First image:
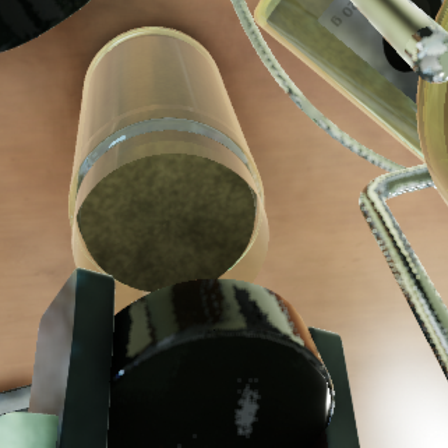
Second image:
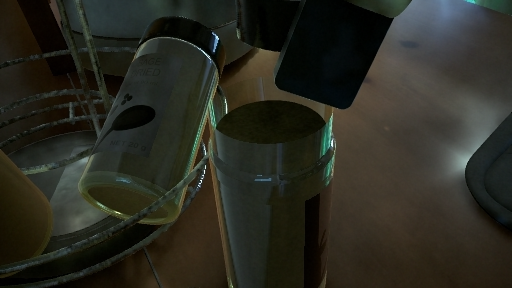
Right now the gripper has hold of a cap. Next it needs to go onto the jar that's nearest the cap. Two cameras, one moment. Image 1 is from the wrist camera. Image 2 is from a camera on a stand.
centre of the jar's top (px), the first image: (168, 220)
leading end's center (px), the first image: (196, 371)
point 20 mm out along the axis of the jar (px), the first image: (174, 273)
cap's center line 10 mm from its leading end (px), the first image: (208, 413)
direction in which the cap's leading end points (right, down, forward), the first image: [-0.18, -0.49, 0.85]
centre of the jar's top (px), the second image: (270, 129)
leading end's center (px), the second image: (308, 31)
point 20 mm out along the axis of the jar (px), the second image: (268, 75)
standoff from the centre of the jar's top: 28.9 mm
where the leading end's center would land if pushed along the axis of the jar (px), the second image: (306, 111)
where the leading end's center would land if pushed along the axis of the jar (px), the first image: (184, 282)

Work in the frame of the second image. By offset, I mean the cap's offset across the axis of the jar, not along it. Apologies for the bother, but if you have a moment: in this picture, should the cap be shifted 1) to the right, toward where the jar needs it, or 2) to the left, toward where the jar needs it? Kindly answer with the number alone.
2

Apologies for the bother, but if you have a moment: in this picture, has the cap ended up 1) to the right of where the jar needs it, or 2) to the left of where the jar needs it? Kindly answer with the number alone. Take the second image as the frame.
1

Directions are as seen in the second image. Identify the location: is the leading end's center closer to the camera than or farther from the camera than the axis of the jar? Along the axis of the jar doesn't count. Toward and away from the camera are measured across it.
farther

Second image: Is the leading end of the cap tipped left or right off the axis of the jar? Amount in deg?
0 degrees

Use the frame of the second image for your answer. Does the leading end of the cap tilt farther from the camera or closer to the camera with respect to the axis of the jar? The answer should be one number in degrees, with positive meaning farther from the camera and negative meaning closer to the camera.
-7
